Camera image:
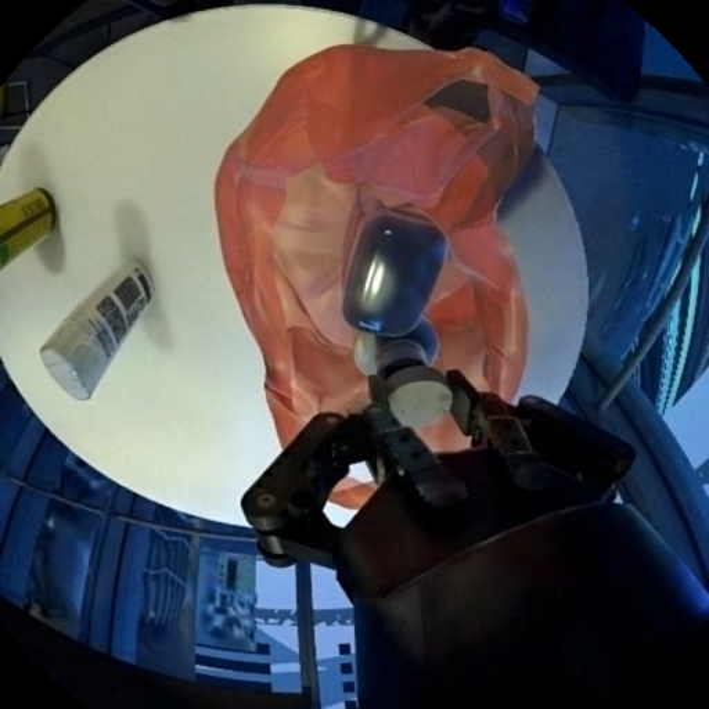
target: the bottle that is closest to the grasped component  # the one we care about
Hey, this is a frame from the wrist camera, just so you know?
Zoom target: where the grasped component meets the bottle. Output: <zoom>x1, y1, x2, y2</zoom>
<zoom>350, 310, 490, 450</zoom>
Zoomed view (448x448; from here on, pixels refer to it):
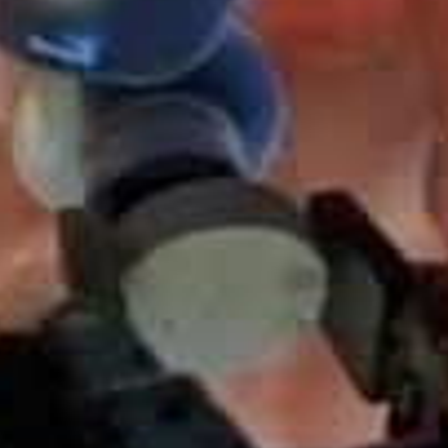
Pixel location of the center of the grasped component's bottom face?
(205, 263)
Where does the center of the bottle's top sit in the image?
(170, 214)
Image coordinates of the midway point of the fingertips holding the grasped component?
(202, 248)
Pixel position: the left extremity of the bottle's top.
(88, 236)
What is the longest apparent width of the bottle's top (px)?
168
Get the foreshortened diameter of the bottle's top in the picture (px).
111
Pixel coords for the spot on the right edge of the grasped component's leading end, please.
(313, 235)
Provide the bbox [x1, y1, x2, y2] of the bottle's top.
[86, 152, 252, 270]
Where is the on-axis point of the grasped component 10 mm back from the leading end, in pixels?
(216, 305)
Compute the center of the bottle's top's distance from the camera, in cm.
18.1 cm
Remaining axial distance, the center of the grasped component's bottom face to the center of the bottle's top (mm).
12.9 mm
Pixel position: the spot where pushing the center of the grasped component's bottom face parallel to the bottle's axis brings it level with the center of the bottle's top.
(191, 211)
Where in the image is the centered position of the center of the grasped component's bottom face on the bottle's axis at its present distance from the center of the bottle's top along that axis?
(183, 268)
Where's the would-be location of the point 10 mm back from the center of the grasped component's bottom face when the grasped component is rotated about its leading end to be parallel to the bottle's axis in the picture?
(217, 308)
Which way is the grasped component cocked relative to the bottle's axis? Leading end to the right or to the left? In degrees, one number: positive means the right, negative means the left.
0
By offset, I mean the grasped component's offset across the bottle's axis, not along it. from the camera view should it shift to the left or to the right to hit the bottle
to the left
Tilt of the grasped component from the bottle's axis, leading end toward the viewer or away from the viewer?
Away
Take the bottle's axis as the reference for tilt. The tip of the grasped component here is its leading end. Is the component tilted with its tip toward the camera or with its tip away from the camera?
It's tilted 5° with its tip away from the camera.
